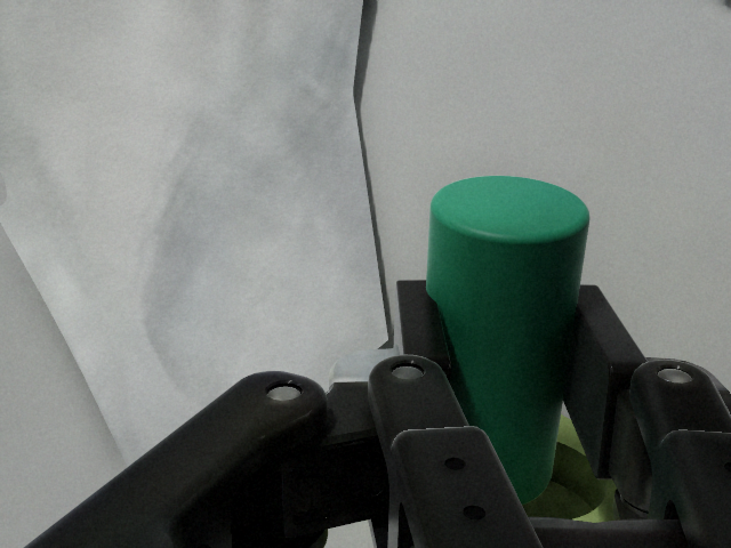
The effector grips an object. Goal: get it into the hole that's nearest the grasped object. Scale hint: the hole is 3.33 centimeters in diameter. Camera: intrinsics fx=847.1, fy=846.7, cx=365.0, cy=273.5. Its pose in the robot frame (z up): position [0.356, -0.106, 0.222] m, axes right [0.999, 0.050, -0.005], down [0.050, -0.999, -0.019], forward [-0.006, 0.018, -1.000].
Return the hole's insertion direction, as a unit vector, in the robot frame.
[0.00, -0.93, -0.37]

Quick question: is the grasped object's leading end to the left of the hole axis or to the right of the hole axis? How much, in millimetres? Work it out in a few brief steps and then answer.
Leading end at (483,465), hole at (527,473)
Gap along the axis ≈ 1.9 mm
Pushed straight in, it lands at (482,472)
Its miss has a component of 44.5 px to the left
Scale that way ≈ 4.71 px/mm
Offset = 44.5 / 4.71 = 9.4 mm
Answer: 9.4 mm left

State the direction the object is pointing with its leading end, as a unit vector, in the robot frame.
[0.03, -0.87, -0.49]

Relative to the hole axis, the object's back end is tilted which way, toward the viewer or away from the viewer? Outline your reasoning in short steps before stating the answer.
If it were straight, the object would be seen about 58° from end-on
It's seen about 50° from end-on
Its back end leans 58 - 50 = 8° toward the viewer, so its leading end points away from the viewer
Answer: Toward

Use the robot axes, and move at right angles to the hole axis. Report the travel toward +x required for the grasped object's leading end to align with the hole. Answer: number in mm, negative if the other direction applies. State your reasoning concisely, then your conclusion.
Move to the right ≈ 9.5 mm, along [0.98, -0.07, 0.18]
Move away from the viewer ≈ 2.4 mm, along [0.19, 0.36, -0.91]
x: 9.5 × 0.98 + 2.4 × 0.19 = 9.8 mm
Answer: 9.8

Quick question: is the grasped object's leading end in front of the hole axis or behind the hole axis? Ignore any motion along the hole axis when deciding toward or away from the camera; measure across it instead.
In front

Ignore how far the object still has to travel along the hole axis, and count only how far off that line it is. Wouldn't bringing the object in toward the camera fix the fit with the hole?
No

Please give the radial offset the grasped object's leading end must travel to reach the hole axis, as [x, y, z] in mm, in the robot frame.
[9.7, 0.2, -0.5]
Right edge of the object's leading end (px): (551,475)
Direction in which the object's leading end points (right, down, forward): [-0.01, 0.88, 0.47]
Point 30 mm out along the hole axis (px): (543,348)
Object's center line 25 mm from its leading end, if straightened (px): (495,360)
